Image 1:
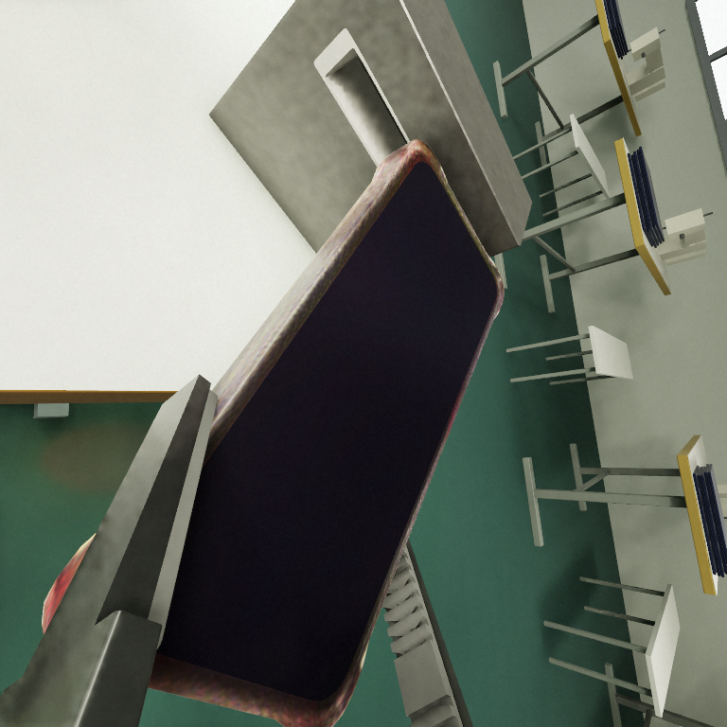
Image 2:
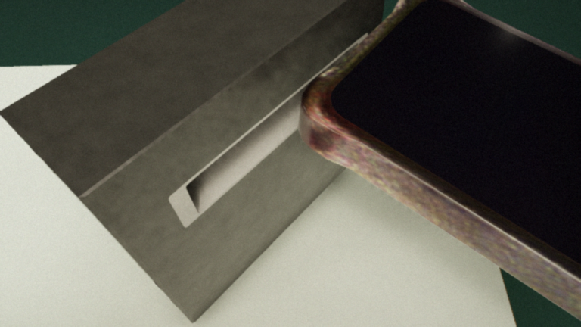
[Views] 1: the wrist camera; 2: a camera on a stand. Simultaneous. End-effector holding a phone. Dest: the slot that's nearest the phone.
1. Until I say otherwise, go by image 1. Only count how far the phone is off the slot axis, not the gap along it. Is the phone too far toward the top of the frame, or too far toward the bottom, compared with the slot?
Too far toward the bottom

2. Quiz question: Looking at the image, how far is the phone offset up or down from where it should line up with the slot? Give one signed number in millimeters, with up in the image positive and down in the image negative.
-18.7 mm

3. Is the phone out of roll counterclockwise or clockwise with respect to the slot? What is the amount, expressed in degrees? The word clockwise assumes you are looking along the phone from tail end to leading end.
Clockwise, 1 degree

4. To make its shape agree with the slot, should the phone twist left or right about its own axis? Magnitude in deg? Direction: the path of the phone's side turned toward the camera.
Left, 1 degree

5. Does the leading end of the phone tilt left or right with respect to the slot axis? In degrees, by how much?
Right, 3 degrees

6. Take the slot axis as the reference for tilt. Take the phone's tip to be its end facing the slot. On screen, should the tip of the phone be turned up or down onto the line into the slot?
down

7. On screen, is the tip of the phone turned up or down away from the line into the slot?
up
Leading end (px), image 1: [456, 222]
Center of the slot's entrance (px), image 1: [397, 162]
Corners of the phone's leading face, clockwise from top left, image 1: [400, 157], [428, 140], [505, 279], [477, 285]
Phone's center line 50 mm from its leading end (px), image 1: [414, 302]
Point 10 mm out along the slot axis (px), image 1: [389, 171]
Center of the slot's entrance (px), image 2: [284, 121]
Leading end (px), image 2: [357, 49]
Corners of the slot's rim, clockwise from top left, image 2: [184, 186], [358, 41], [355, 75], [198, 214]
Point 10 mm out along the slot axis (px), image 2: [306, 135]
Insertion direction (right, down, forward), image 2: [-0.74, -0.51, 0.44]
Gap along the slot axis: 5.3 mm
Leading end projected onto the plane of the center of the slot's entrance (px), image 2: [345, 43]
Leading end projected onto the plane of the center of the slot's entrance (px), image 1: [459, 216]
